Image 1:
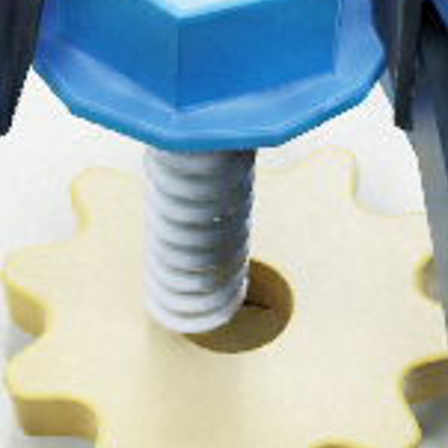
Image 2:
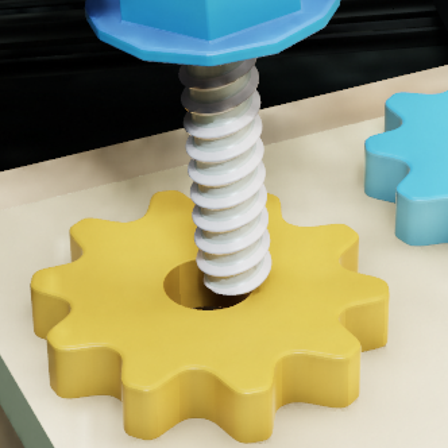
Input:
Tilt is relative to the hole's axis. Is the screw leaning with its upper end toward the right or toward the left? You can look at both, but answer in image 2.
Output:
Its upper end is leaning toward the left.

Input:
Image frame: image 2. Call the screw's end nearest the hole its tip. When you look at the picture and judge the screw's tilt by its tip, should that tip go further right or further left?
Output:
The tip should go further left.

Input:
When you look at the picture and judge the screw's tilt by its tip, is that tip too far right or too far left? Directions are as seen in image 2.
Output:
The tip is too far right.

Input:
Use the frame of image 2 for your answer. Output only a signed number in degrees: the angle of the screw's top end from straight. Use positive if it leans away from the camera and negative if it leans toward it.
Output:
-2

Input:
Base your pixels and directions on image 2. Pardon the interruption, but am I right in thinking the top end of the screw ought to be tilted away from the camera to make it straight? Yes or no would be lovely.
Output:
Yes

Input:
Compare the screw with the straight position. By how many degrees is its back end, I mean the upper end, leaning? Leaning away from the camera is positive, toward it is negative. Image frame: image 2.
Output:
-2°

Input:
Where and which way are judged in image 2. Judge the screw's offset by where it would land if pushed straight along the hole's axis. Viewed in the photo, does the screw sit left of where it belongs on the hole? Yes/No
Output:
No

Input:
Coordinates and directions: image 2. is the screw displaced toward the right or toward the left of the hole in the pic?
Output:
toward the right
